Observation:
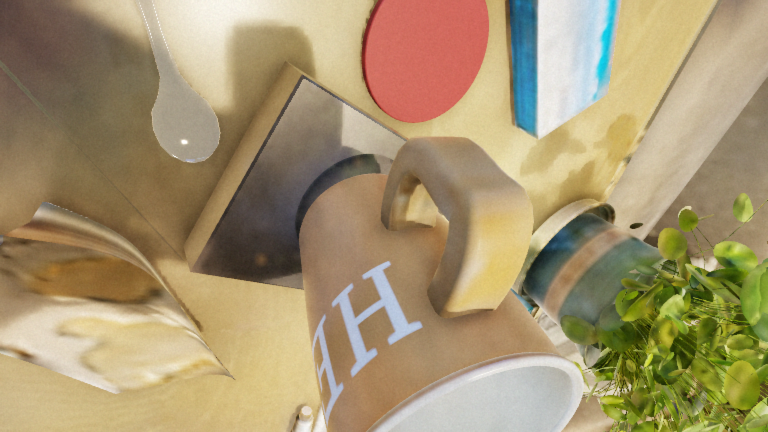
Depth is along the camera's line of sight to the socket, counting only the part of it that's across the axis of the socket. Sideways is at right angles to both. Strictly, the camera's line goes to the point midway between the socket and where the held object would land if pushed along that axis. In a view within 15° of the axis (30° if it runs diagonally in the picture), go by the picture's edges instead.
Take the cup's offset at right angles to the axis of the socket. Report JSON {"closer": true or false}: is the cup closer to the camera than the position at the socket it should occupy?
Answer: {"closer": true}
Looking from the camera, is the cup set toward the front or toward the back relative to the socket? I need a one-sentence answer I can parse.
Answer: It is set toward the front.
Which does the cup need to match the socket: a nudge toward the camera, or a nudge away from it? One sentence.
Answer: It needs a nudge away from the camera.
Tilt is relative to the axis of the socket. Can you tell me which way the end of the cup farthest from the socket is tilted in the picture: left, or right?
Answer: Left
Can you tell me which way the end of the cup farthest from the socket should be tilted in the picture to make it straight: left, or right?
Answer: Right
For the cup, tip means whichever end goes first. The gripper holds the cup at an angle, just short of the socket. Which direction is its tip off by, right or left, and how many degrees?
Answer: Right, 9 degrees
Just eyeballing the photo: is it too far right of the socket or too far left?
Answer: It's too far left.
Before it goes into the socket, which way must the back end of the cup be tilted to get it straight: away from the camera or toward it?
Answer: The back end must be tilted 8° away from the camera.
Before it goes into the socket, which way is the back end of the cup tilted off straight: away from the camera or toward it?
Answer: The back end is tilted 8° toward the camera.
